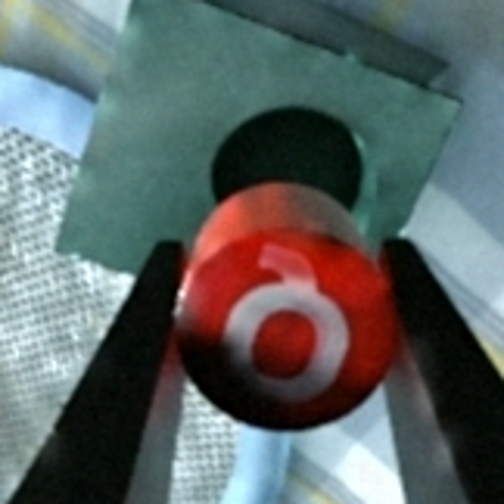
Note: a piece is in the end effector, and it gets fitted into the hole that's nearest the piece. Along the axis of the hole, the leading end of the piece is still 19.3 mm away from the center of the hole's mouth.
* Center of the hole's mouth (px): (291, 192)

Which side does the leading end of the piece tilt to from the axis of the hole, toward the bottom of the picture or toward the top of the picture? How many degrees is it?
0°
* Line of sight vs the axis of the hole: 13°
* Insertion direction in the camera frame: [0.02, -0.29, 0.96]
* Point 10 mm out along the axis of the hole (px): (294, 204)
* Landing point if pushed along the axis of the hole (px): (275, 236)
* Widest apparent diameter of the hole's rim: 171 px
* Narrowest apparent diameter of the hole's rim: 165 px
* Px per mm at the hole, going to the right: 5.3
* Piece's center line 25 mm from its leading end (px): (285, 325)

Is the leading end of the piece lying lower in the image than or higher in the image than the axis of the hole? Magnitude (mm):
Lower, 8.7 mm

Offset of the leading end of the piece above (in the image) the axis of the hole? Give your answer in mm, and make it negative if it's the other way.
-8.7
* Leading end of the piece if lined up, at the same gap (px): (297, 217)
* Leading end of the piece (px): (280, 267)

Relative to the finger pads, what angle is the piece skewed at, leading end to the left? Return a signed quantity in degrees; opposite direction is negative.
0

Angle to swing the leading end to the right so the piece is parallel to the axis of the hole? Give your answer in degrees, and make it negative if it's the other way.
-1
